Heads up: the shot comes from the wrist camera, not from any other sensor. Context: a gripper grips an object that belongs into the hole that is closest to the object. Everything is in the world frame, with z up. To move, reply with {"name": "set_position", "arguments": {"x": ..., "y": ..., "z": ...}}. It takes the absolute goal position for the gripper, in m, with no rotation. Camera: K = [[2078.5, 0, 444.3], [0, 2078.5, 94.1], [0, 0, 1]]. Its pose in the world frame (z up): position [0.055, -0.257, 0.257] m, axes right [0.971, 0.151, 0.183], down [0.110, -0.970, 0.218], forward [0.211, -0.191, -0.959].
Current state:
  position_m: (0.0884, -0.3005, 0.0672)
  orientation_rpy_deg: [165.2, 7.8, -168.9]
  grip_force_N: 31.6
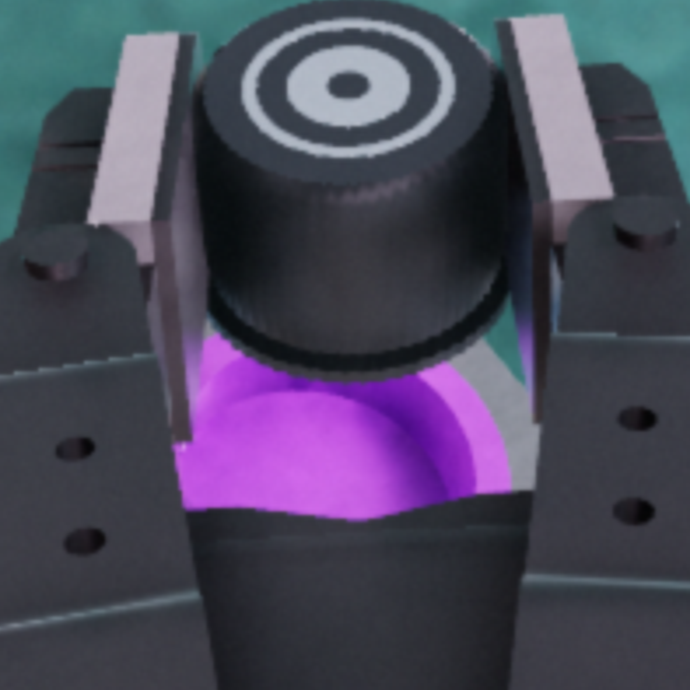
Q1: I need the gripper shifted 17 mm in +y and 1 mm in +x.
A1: {"name": "set_position", "arguments": {"x": 0.0894, "y": -0.2835, "z": 0.0672}}

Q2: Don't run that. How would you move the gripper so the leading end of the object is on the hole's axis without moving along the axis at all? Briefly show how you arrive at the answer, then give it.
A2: Now at (0.0884, -0.3005, 0.0672)
Move by (0.0044, 0.0002, -0.0003)
x: 0.0884 + 0.0044 = 0.0928
y: -0.3005 + 0.0002 = -0.3003
z: 0.0672 - 0.0003 = 0.0669
Final answer: {"name": "set_position", "arguments": {"x": 0.0928, "y": -0.3003, "z": 0.0669}}
